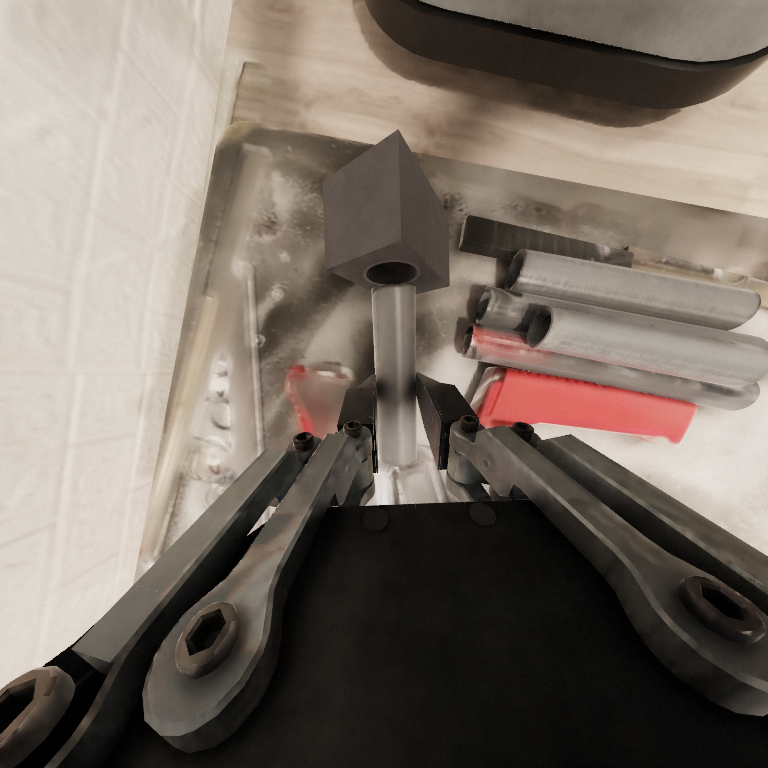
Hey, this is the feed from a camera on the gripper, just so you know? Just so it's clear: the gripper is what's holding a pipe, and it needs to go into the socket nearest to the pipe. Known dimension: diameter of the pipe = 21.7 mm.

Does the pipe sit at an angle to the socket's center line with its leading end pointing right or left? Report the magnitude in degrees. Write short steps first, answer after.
Leading end at (393, 288)
50 mm back along its center line: (395, 386)
If it were straight, that would be at (396, 389)
The difference has a component of 0.0 px right
At about 1.92 px/mm, that's 0.0 / 1.92 = 0.0 mm
Its tail end leans asin(0.0 / 50) = 0° that way
So: 0 deg
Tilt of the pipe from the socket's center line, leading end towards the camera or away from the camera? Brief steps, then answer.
If it were straight, the pipe would be seen about 69° from end-on
It's seen about 80° from end-on
Its tail end leans 80 - 69 = 11° away from the camera, so its leading end points towards the camera
So: Towards
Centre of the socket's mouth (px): (391, 274)
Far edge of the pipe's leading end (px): (393, 292)
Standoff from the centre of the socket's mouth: 7.7 mm
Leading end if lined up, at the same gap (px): (392, 289)
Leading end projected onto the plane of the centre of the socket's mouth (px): (392, 272)
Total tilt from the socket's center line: 11 deg
